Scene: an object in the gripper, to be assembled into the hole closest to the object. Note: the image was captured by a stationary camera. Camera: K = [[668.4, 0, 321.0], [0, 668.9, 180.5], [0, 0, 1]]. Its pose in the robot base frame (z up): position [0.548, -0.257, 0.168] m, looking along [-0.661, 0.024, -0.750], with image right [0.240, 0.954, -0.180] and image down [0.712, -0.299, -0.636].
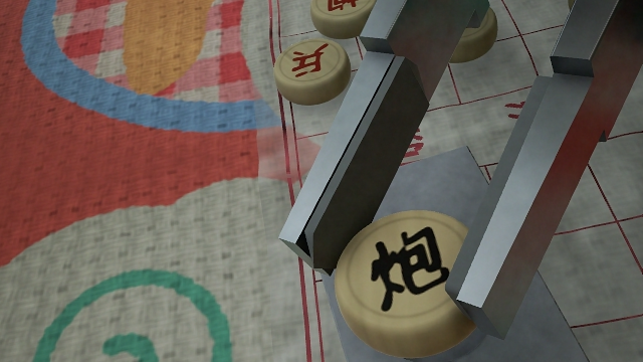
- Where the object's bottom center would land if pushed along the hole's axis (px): [426, 357]

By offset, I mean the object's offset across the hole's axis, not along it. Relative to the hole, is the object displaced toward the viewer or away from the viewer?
Toward the viewer

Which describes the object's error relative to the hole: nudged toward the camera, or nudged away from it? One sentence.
It's nudged toward the camera.

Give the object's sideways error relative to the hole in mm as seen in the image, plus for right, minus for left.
-2.2 mm

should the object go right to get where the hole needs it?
yes

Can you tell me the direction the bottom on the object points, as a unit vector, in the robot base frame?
[0.11, 0.09, -0.99]

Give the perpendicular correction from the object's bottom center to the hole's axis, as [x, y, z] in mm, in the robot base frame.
[-12.4, 5.2, 0.0]
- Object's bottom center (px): [417, 298]
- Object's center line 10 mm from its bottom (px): [406, 267]

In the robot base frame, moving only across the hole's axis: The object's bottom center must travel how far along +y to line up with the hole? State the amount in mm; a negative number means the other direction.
5.2
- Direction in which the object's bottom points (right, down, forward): [0.29, 0.68, 0.67]
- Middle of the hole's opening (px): [429, 303]

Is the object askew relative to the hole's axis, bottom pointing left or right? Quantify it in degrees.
Right, 7°

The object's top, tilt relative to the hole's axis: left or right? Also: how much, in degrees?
Left, 7°
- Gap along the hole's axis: 25.8 mm

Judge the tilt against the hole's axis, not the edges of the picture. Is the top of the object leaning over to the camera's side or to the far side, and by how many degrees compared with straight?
To the far side, 5 degrees.

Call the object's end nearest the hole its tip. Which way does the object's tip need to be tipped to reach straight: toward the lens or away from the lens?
Away from the lens, by 5°.

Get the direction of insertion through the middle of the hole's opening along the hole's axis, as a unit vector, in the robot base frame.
[0.00, 0.00, -1.00]
